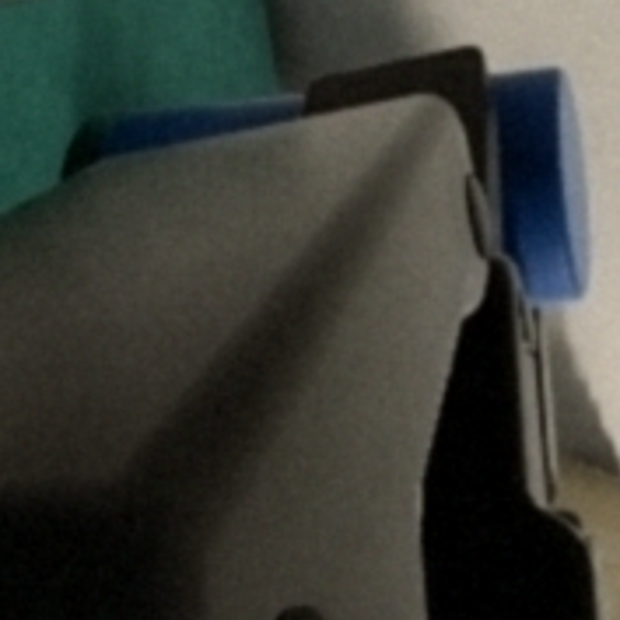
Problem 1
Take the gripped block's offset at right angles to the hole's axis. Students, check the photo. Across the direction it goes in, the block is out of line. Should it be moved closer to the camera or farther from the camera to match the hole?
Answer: Closer
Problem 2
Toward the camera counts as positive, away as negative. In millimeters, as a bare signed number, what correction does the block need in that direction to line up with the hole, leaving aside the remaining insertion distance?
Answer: 2.2
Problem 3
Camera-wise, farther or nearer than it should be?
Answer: Farther
